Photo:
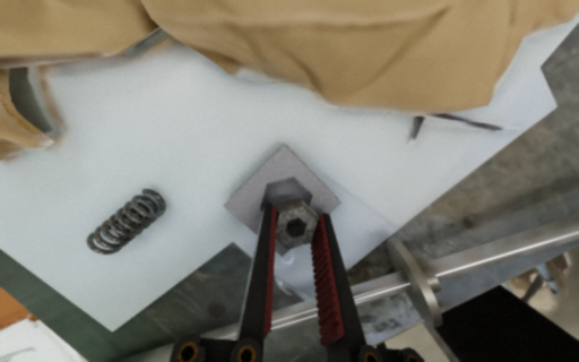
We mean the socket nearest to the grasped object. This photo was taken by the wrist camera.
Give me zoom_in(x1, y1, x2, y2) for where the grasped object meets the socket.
zoom_in(230, 150, 370, 290)
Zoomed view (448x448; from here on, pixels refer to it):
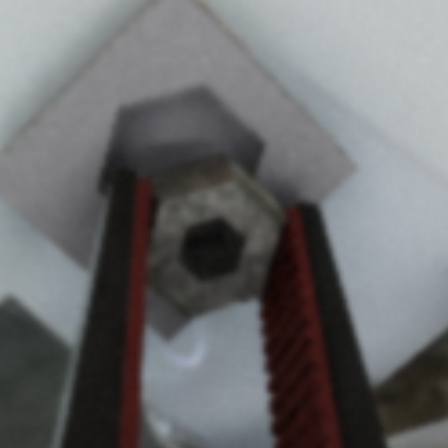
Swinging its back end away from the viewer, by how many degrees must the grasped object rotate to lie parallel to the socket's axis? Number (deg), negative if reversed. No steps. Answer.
2
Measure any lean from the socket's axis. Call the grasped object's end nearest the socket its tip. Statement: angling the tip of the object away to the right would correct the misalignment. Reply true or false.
true
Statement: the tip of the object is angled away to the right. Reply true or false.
false
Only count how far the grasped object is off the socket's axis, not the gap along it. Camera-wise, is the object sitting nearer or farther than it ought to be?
farther
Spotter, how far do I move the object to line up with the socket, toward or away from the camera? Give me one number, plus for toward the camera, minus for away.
+12.4 mm
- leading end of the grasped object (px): [200, 221]
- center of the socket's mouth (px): [181, 167]
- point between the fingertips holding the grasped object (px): [206, 230]
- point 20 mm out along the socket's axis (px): [183, 201]
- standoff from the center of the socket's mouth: 3.1 mm
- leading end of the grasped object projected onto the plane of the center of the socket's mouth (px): [200, 215]
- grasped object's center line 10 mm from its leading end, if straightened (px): [203, 241]
